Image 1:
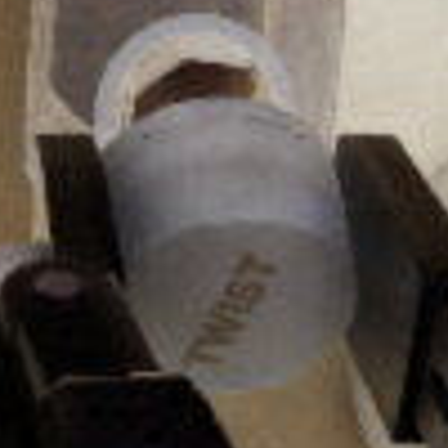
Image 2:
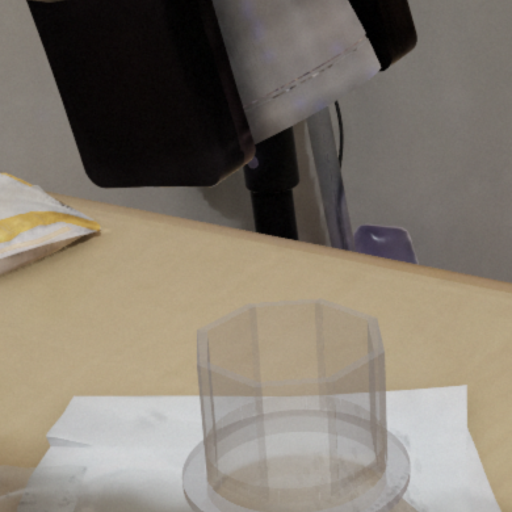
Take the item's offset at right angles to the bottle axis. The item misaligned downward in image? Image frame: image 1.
Yes

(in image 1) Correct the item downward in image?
No

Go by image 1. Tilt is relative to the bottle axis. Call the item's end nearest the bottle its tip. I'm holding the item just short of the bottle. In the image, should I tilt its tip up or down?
Down

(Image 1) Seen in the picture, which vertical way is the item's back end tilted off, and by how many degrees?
Down, 26°

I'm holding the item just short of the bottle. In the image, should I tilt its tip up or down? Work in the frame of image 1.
Down

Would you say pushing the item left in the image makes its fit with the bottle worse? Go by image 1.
Yes

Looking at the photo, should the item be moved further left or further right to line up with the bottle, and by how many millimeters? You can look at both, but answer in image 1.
Further right, 1.8 mm

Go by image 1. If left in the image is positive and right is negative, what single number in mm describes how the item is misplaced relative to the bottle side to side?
+1.8 mm

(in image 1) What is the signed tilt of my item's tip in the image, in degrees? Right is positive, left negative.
-4°
